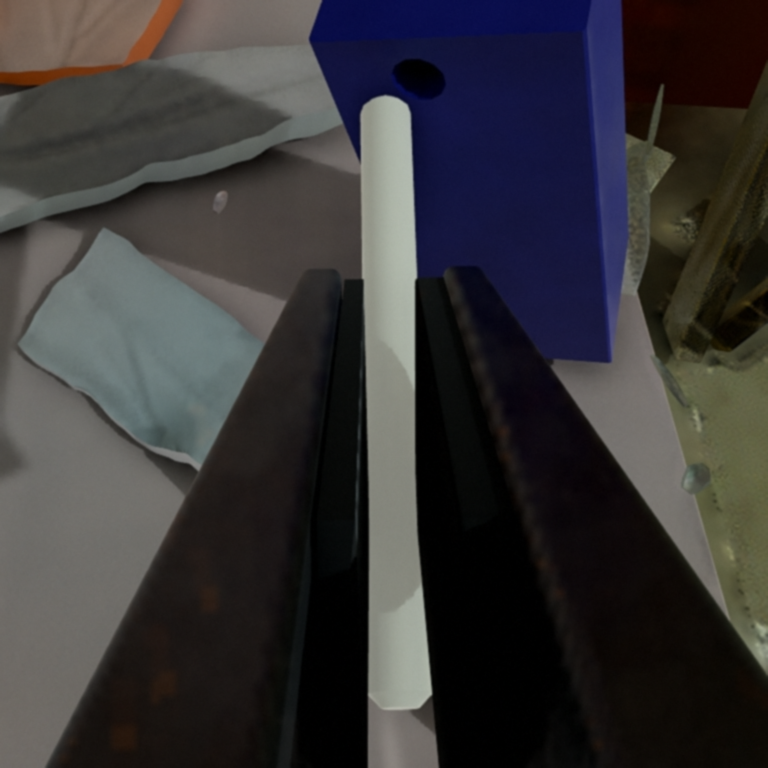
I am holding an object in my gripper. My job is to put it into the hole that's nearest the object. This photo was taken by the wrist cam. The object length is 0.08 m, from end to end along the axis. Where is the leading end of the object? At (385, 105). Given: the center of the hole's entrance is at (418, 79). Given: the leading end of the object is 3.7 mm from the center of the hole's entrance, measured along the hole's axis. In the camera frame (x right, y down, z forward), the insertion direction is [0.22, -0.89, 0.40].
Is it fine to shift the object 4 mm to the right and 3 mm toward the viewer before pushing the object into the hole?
Not yet. Swing the object's rear end 14° to the left, pivoting on its leading end. Then make that move, and guide it straight in.
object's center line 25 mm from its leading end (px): (389, 257)
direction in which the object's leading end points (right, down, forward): [-0.02, -0.91, 0.40]
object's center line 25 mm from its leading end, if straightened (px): (342, 252)
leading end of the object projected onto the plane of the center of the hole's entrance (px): (391, 85)
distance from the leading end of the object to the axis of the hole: 4 mm
